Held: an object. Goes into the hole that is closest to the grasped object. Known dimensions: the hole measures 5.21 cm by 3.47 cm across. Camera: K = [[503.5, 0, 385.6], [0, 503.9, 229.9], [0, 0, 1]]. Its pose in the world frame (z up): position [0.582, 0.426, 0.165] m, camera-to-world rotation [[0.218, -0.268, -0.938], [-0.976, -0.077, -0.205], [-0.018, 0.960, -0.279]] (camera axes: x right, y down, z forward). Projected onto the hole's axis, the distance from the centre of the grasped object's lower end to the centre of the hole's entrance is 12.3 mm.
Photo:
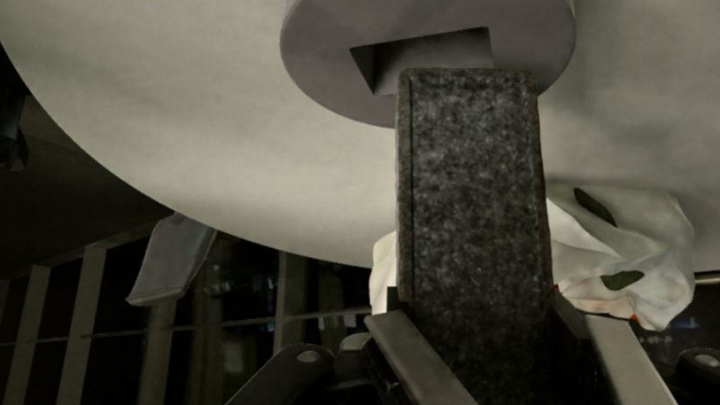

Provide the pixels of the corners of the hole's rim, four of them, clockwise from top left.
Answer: (347, 47), (488, 25), (495, 80), (373, 96)

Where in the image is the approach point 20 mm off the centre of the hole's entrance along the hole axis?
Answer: (424, 110)

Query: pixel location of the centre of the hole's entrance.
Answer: (424, 64)

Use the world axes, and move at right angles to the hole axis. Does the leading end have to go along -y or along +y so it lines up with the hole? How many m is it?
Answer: +y, 0.012 m

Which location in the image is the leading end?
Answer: (459, 90)

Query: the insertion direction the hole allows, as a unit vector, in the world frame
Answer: [0.00, 0.00, -1.00]

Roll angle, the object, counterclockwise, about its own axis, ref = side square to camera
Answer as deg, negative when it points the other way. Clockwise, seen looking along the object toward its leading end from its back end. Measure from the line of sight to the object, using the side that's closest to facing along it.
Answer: -10

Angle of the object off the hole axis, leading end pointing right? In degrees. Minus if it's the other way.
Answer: -1

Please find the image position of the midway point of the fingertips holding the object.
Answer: (467, 313)

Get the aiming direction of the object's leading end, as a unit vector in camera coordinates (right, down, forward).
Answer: [0.00, -0.96, 0.28]

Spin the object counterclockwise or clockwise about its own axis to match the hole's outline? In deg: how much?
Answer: counterclockwise, 16°

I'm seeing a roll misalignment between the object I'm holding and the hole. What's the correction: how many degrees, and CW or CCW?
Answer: 16° CCW

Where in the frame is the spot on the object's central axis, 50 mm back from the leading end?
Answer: (465, 215)

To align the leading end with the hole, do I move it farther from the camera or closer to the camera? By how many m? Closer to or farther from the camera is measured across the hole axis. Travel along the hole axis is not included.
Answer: farther, 0.001 m

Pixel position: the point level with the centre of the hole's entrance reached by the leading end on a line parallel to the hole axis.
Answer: (459, 62)

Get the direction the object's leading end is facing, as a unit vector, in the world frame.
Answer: [0.00, 0.02, -1.00]

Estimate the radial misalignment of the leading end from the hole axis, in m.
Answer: 0.013 m
